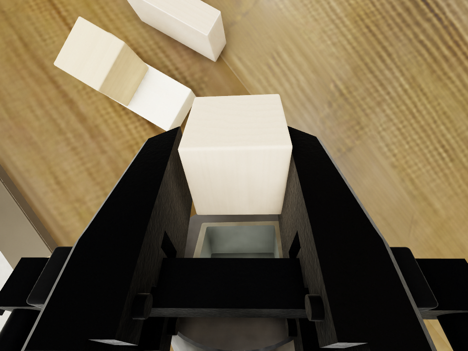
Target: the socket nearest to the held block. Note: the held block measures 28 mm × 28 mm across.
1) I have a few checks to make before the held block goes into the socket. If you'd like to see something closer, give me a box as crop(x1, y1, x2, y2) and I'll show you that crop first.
crop(70, 71, 350, 351)
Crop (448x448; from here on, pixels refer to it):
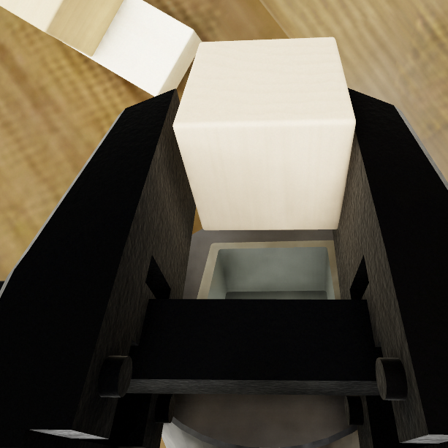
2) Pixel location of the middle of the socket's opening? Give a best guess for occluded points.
[270, 290]
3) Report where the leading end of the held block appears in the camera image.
[270, 181]
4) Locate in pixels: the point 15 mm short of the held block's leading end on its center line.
[268, 131]
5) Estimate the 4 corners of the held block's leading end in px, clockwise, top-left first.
[218, 142], [325, 140], [339, 231], [202, 231]
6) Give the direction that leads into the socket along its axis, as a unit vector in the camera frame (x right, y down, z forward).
[0.08, 0.87, 0.48]
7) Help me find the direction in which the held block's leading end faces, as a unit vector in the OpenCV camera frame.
[0.05, 0.71, 0.71]
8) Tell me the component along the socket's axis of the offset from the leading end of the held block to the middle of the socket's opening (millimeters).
24
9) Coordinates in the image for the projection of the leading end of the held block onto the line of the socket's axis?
[263, 209]
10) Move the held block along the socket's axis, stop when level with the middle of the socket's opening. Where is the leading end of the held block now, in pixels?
[276, 257]
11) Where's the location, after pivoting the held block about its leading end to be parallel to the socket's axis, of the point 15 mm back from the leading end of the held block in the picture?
[266, 120]
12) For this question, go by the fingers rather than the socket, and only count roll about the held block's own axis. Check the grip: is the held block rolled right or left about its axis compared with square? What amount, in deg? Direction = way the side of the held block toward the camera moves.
0.9 deg left
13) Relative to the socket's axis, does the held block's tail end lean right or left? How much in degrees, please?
0.5 deg right
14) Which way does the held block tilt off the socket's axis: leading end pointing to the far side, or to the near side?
Far side
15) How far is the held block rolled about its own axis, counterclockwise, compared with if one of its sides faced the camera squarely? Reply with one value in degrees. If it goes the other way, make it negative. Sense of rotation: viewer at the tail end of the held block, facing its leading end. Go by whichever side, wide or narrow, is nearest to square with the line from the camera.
-3.0
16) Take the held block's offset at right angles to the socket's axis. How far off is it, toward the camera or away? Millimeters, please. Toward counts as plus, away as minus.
-11 mm
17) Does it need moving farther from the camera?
No.
